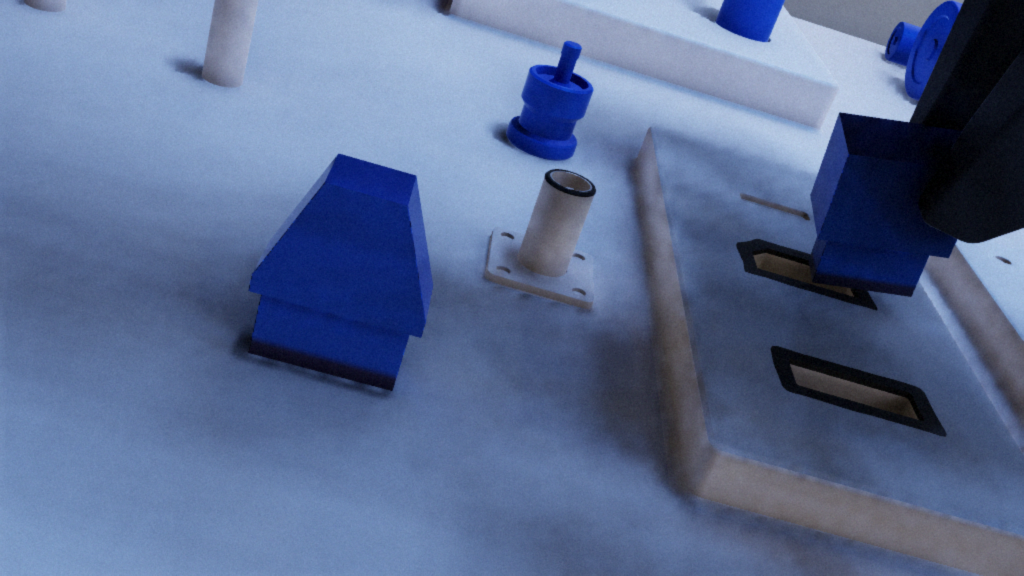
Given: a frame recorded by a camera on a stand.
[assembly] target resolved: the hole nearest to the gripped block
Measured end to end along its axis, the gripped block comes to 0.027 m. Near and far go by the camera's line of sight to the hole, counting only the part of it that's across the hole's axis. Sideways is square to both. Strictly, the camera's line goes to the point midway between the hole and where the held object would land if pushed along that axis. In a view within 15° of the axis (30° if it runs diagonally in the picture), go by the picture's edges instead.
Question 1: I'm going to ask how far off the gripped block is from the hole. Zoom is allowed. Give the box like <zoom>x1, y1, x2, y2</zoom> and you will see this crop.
<zoom>730, 40, 1020, 330</zoom>
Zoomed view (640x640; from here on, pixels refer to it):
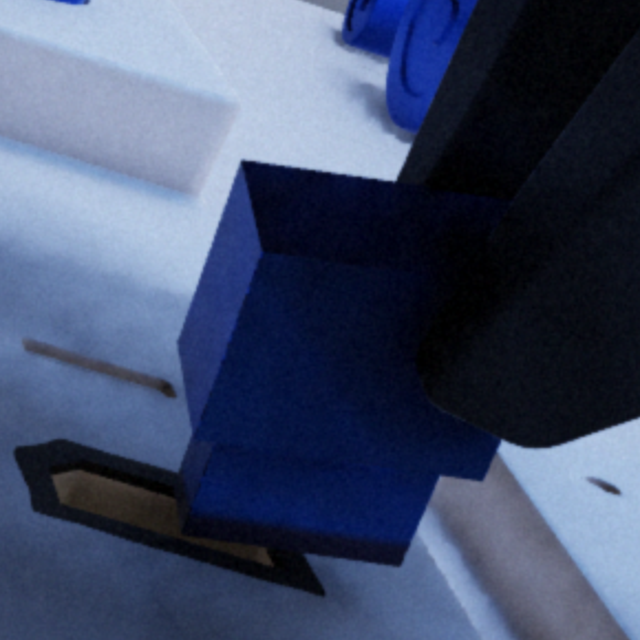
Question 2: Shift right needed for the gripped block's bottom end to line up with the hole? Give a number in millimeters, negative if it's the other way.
-8.5
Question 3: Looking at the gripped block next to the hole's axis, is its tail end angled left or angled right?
left
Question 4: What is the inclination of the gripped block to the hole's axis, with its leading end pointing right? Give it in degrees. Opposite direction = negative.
5
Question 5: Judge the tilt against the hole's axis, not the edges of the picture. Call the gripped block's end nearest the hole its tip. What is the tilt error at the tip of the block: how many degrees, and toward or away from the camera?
15° away from the camera
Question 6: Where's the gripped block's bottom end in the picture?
[283, 517]
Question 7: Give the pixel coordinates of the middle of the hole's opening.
[161, 507]
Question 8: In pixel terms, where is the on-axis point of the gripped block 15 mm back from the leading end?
[346, 360]
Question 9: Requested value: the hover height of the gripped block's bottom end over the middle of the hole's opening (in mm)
3.0 mm
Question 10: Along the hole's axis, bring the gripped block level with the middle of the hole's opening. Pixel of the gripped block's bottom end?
[266, 550]
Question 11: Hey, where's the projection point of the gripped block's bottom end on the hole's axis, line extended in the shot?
[177, 474]
